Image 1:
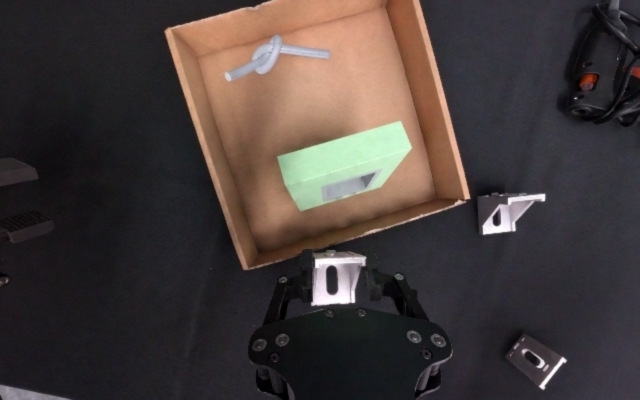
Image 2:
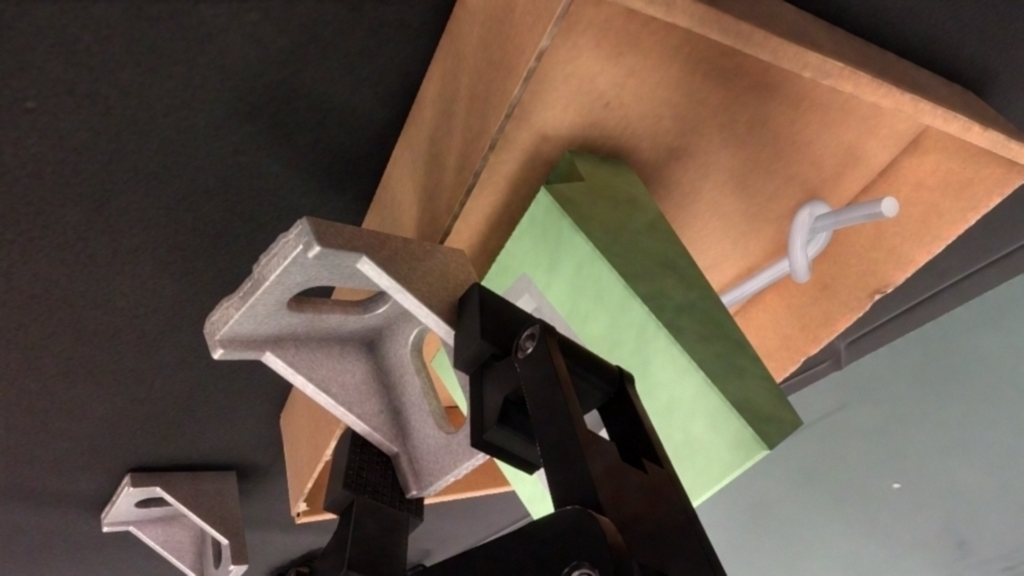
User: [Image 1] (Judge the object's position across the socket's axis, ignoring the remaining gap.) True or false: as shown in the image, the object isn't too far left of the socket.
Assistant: False

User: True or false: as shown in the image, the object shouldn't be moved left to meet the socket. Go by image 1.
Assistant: True

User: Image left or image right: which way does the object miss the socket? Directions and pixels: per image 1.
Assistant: Image left

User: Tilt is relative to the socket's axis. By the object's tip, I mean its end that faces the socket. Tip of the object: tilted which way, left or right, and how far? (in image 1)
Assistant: 16° to the right

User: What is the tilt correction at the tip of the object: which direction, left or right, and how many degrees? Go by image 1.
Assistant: Left, 16°

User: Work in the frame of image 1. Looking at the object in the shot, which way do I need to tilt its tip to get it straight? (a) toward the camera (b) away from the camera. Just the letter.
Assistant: b

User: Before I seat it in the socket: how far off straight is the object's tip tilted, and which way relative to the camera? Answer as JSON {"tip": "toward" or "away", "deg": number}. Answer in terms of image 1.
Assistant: {"tip": "toward", "deg": 4}
